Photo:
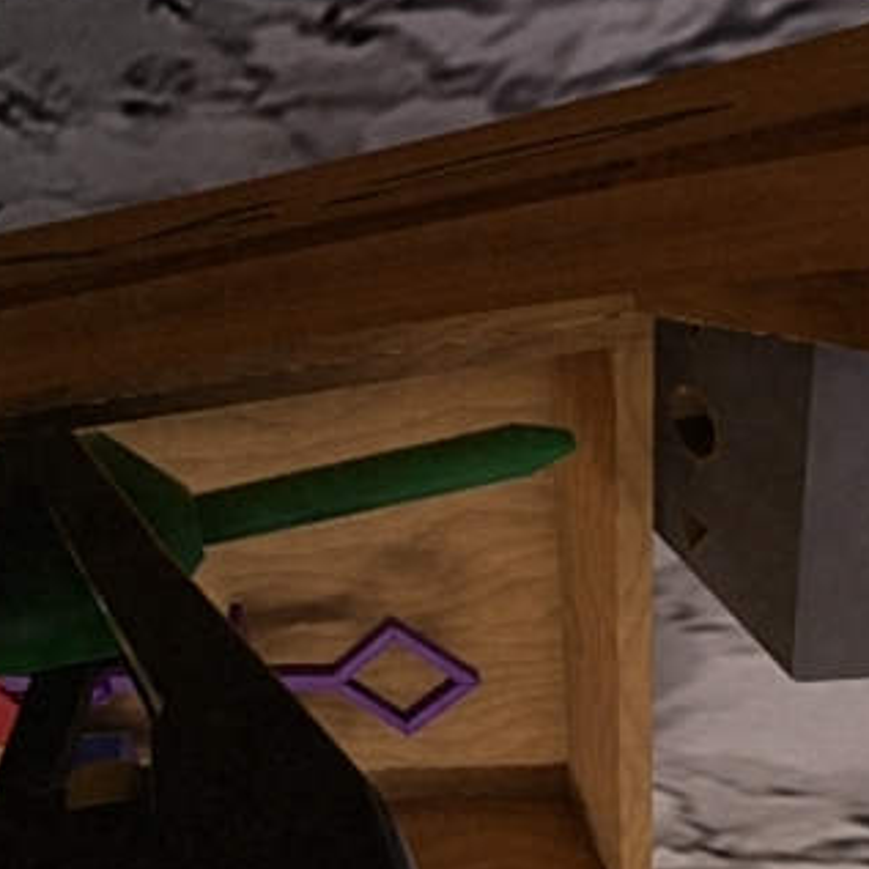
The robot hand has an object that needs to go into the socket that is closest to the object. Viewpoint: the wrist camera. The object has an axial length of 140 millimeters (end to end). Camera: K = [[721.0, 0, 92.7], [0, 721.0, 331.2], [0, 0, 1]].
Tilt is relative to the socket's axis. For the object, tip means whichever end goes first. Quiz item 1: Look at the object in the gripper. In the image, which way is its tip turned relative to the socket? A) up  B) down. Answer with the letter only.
A

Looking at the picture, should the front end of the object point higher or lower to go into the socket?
lower

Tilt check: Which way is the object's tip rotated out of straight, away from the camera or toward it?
The tip is rotated 6° away from the camera.

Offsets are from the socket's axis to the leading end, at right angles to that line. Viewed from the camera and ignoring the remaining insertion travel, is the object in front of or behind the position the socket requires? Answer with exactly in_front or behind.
in_front

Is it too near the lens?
Yes
